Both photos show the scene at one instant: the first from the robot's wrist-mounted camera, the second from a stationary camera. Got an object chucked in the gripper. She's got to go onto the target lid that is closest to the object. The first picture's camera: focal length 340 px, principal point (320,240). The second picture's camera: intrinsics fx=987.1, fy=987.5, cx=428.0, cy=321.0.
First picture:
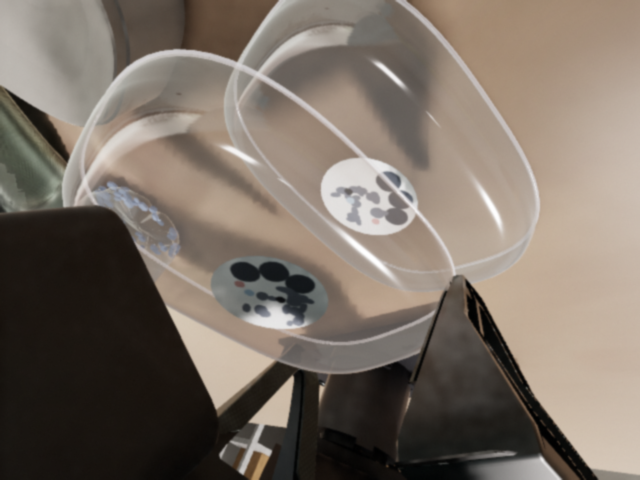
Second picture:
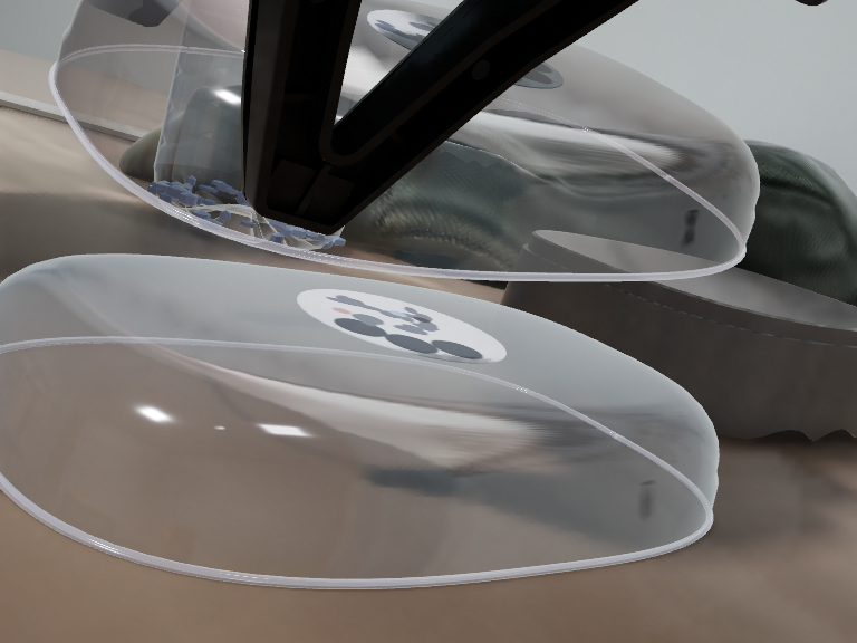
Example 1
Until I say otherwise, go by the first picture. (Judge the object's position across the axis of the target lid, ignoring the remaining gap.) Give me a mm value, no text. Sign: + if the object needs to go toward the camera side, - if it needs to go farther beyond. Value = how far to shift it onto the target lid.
13
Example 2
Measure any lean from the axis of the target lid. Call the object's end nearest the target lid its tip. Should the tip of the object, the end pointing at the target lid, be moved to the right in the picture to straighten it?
Yes
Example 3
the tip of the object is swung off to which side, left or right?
left
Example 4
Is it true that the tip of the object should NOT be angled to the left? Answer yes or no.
yes
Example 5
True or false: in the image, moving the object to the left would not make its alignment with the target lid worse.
False
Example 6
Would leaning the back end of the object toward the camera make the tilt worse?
Yes
